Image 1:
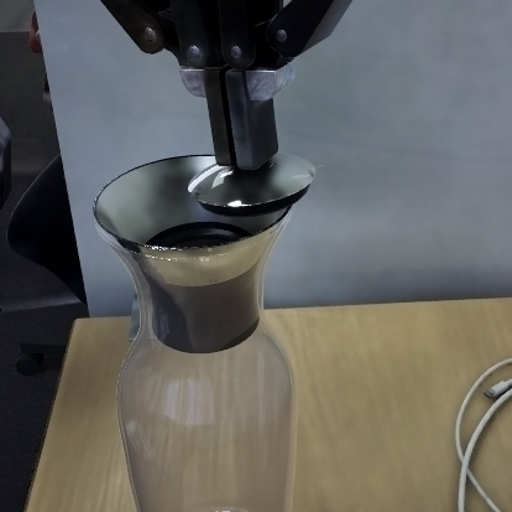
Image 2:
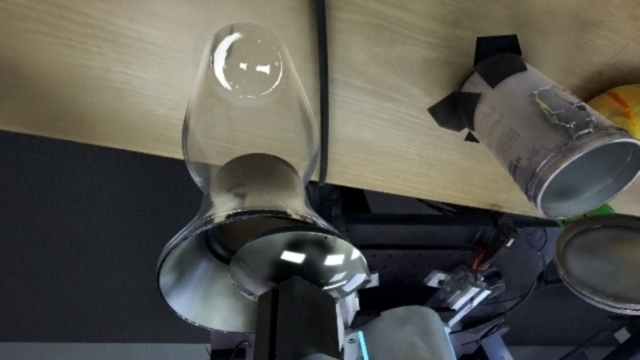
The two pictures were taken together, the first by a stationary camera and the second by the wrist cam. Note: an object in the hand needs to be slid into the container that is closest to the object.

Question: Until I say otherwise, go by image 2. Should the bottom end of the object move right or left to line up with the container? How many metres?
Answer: left, 0.017 m

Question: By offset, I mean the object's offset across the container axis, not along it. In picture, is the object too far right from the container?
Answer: Yes

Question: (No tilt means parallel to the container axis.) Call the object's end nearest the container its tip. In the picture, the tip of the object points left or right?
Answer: right

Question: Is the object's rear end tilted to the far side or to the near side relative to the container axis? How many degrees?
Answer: far side, 4°

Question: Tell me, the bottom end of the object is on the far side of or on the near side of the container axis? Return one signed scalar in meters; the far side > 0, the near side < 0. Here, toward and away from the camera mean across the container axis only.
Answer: -0.021

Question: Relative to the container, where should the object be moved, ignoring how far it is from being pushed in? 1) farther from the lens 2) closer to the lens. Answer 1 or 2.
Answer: 1

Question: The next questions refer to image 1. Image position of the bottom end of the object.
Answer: [254, 194]

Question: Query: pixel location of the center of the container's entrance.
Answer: [193, 197]

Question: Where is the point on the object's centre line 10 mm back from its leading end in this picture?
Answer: [250, 171]

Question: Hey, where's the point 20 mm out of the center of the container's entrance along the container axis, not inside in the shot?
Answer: [190, 153]

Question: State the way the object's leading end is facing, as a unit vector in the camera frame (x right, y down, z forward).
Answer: [0.12, 0.88, 0.46]

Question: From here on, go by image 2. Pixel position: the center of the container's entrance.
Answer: [259, 284]

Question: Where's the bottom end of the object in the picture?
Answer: [298, 258]

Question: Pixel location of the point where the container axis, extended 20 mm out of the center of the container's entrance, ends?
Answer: [260, 328]

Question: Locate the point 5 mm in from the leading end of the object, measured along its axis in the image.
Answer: [298, 269]

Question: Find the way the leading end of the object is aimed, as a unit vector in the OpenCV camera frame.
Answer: [-0.04, -0.68, 0.73]

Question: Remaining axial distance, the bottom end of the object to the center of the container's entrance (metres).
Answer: 0.005 m

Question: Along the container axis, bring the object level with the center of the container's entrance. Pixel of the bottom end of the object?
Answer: [297, 248]

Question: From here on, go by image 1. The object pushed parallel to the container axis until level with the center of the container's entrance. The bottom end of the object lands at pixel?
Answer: [254, 206]

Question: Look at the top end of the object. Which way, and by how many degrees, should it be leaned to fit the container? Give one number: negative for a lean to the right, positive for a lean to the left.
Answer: -6°

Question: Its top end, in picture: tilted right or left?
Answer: left

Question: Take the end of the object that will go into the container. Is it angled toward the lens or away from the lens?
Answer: Toward the lens

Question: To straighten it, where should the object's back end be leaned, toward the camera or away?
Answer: It should be leaned toward the camera.
